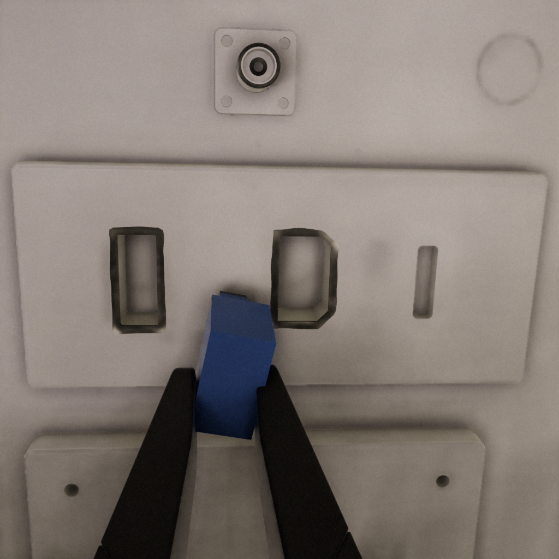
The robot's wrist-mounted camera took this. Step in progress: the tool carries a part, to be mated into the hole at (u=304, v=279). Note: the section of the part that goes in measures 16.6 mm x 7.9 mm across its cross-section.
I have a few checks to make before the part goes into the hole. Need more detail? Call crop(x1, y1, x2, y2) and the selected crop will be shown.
crop(100, 180, 430, 510)
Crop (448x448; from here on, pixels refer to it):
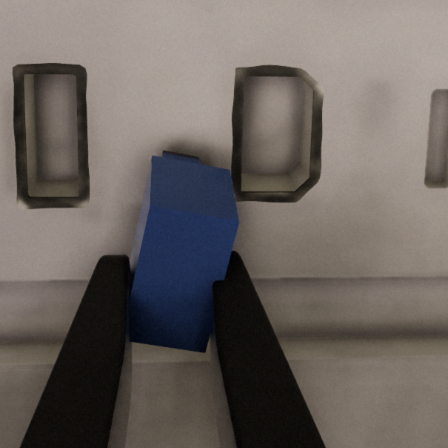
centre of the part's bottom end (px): (176, 200)
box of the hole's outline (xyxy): [241, 76, 313, 192]
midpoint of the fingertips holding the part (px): (165, 266)
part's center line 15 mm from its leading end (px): (177, 243)
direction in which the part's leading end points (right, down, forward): [-0.09, -0.35, 0.93]
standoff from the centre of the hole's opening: 2 mm
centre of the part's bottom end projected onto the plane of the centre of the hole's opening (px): (176, 197)
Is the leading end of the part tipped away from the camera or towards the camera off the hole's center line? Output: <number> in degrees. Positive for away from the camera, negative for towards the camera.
-7
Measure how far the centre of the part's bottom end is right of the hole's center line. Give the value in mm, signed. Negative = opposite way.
-19
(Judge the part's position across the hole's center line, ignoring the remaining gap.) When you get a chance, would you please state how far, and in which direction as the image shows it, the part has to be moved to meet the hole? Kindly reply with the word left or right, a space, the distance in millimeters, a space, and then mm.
right 19 mm
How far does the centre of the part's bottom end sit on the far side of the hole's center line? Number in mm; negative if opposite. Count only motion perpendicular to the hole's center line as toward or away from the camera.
+6
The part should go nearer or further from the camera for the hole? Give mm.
Nearer, 6 mm.
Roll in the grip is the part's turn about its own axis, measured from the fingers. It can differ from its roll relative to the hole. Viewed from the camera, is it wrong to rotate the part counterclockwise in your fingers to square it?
No
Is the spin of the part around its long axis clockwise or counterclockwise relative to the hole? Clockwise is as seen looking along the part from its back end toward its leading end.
clockwise
